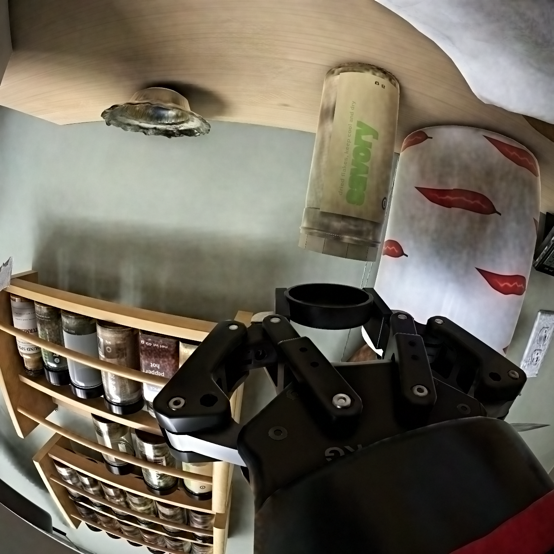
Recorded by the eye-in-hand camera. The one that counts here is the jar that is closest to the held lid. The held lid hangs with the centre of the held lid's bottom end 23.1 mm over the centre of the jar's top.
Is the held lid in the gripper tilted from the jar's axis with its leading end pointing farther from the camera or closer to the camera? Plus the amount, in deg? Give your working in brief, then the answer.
Leading end at (328, 293)
10 mm back along its center line: (327, 310)
If it were straight, that would be at (325, 310)
The difference has a component of 0.2 px farther from the camera
At about 0.5 px/mm, that's 0.2 / 0.5 = 0.4 mm
Its tail end leans asin(0.4 / 10) = 2° that way, so its leading end points closer to the camera
Answer: closer, 2°

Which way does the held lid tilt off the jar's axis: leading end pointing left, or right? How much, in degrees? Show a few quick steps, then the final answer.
Leading end at (328, 293)
10 mm back along its center line: (327, 310)
If it were straight, that would be at (325, 310)
The difference has a component of 2.3 px right
At about 1.74 px/mm, that's 2.3 / 1.74 = 1.3 mm
Its tail end leans asin(1.3 / 10) = 7° that way, so its leading end points left
Answer: left, 7°

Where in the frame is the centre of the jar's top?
(337, 252)

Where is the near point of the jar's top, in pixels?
(336, 256)

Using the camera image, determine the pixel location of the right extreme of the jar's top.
(375, 260)

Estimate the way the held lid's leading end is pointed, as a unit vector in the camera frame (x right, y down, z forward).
[0.02, -0.98, -0.22]

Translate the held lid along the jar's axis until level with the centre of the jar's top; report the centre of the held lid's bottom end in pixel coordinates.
(336, 253)

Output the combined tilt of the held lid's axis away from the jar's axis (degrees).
8°
